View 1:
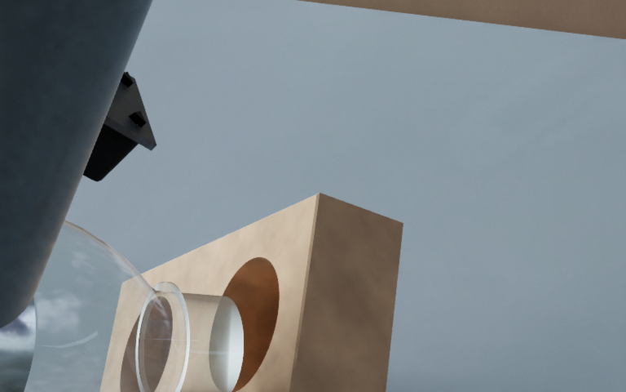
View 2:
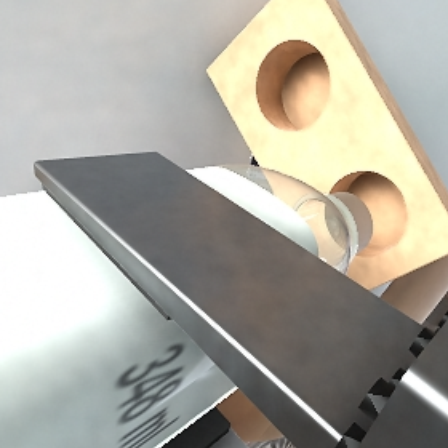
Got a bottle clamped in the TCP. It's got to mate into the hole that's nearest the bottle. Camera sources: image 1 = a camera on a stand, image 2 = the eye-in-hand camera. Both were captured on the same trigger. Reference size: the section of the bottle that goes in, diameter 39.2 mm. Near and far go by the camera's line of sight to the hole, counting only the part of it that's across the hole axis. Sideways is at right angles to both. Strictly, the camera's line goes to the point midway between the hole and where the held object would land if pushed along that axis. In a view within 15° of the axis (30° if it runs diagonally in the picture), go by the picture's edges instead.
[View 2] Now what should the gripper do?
Swing the bottle's rear end 11° towards the camera, pivoting on its leading end. Move the bottle 0.92 cm towards the camera. Then push it straight in.
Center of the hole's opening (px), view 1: (242, 324)
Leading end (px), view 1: (220, 347)
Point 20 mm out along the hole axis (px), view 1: (187, 308)
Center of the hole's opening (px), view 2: (363, 215)
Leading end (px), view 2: (344, 223)
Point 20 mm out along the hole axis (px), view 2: (349, 221)
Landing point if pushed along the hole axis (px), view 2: (348, 221)
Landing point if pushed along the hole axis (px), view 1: (236, 352)
